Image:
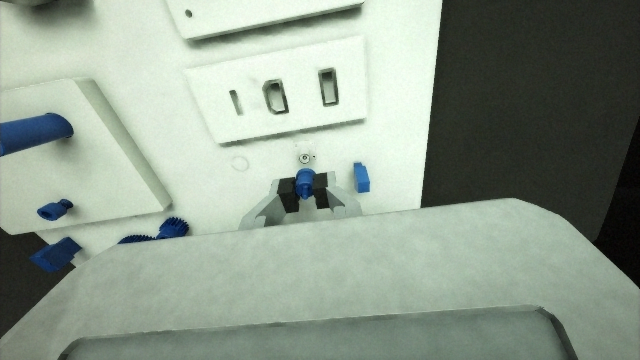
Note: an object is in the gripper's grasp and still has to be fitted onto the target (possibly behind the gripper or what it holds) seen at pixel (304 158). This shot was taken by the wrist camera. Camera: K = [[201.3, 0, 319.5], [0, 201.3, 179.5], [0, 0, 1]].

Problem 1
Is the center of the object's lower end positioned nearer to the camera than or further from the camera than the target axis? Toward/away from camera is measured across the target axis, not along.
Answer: Further

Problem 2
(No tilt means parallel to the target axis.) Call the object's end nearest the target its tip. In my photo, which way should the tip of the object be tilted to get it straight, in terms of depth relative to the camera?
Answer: Away from the camera

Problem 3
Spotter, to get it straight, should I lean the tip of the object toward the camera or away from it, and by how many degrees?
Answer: Away from the camera, 8°
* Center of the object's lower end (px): [306, 176]
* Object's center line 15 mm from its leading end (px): [305, 190]
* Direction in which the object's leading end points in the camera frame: [-0.01, -0.62, 0.78]
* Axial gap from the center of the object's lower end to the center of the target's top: 1.58 cm
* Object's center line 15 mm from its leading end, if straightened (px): [305, 187]
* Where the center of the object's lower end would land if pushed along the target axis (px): [306, 166]
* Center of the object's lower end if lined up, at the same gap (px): [303, 168]
